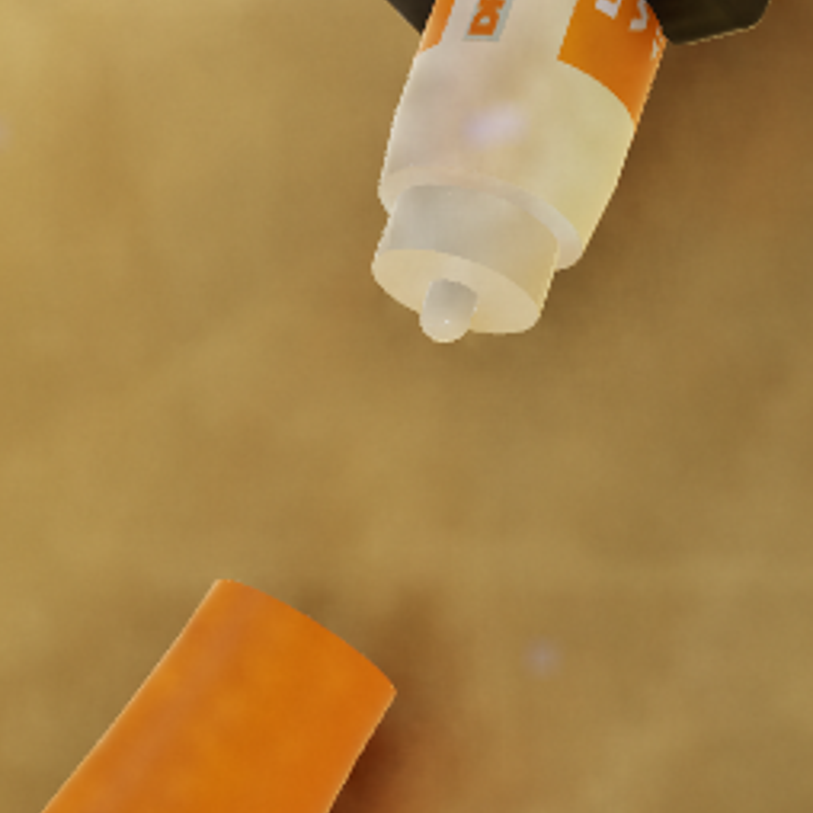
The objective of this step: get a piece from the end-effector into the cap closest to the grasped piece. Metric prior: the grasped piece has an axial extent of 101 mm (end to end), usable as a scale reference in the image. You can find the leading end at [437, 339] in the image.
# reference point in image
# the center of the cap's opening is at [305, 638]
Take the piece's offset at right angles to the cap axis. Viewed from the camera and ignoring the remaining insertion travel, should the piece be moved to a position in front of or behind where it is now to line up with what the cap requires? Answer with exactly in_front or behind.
behind

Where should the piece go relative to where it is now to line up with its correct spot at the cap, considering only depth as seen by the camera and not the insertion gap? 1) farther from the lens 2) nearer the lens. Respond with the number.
1

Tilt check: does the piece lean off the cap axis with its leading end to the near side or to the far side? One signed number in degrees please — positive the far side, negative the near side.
-7

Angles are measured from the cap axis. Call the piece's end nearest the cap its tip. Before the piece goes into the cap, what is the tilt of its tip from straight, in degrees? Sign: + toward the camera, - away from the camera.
+7°
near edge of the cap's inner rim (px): [315, 624]
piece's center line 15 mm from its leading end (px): [501, 160]
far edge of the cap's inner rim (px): [295, 652]
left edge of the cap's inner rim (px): [224, 586]
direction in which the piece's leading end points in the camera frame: [-0.35, 0.90, -0.27]
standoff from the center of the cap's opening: 23.1 mm
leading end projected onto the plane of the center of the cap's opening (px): [267, 601]
